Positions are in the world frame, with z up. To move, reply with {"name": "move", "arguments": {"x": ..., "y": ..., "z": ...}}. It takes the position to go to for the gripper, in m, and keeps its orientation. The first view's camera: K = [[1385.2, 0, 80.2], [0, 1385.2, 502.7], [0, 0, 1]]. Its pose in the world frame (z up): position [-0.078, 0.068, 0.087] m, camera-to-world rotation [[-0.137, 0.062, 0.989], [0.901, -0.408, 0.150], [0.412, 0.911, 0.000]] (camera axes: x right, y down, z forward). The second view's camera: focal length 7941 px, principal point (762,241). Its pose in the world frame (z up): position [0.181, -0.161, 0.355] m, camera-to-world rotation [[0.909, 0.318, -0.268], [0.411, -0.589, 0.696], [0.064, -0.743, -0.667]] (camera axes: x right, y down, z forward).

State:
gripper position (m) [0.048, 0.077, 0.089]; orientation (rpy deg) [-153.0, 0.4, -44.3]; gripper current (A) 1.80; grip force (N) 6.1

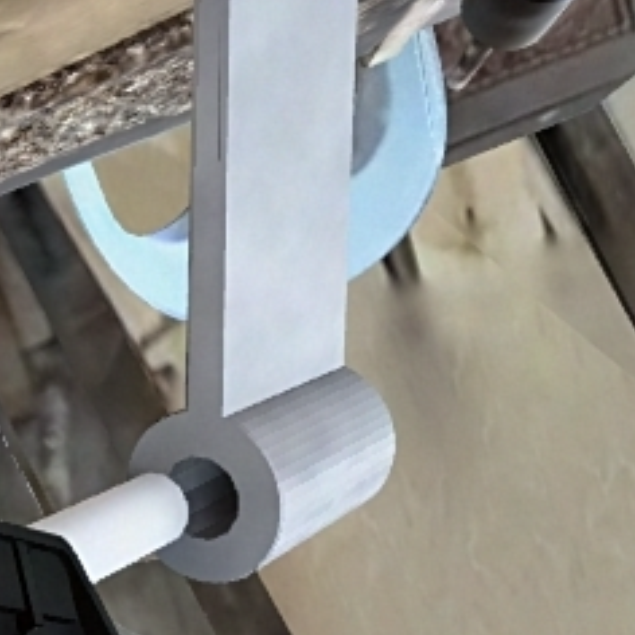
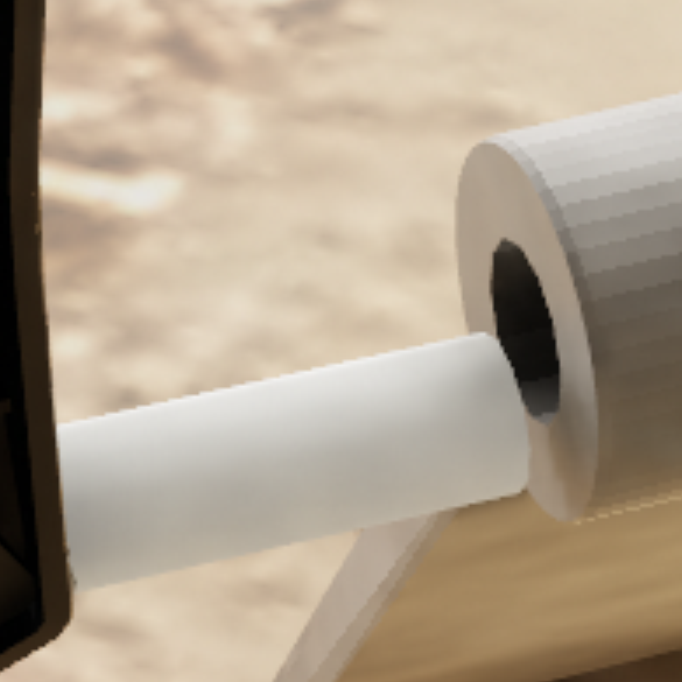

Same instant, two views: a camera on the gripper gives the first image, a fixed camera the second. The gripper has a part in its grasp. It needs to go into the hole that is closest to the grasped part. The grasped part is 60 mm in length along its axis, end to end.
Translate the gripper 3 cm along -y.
{"name": "move", "arguments": {"x": 0.048, "y": 0.047, "z": 0.089}}
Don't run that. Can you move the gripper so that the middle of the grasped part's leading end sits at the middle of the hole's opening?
{"name": "move", "arguments": {"x": 0.047, "y": 0.082, "z": 0.090}}
